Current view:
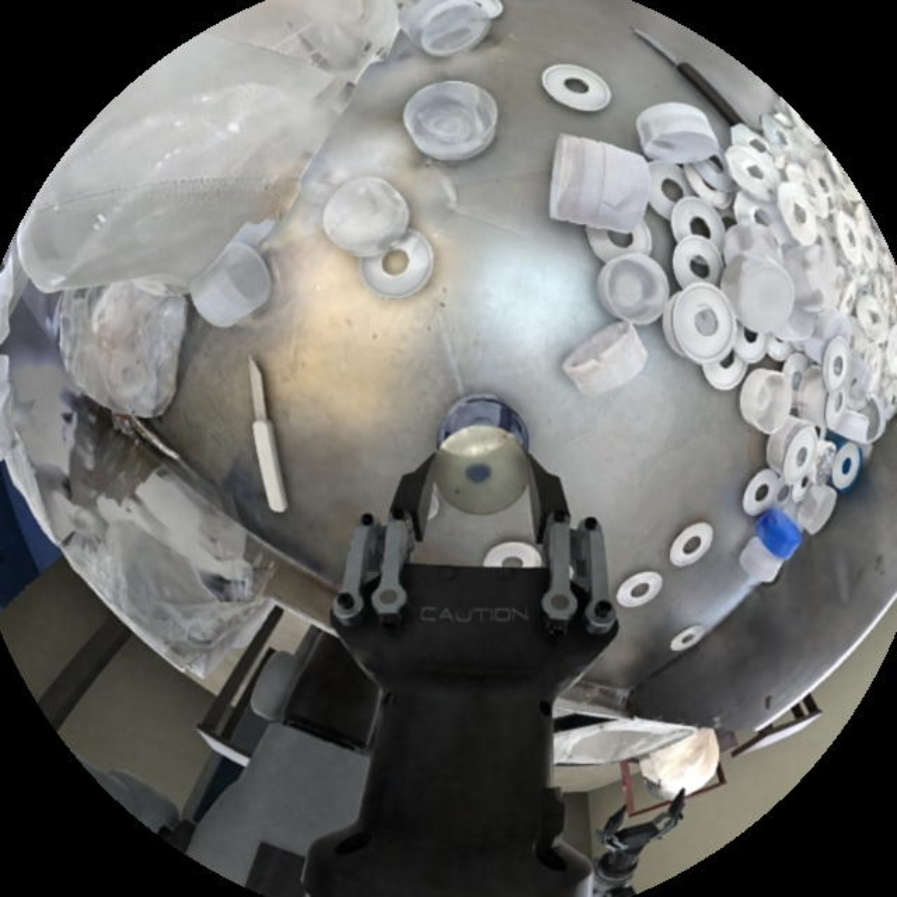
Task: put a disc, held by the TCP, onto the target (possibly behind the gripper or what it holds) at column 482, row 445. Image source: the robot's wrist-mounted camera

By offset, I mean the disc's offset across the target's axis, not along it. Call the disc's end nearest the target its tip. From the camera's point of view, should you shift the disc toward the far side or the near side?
The near side
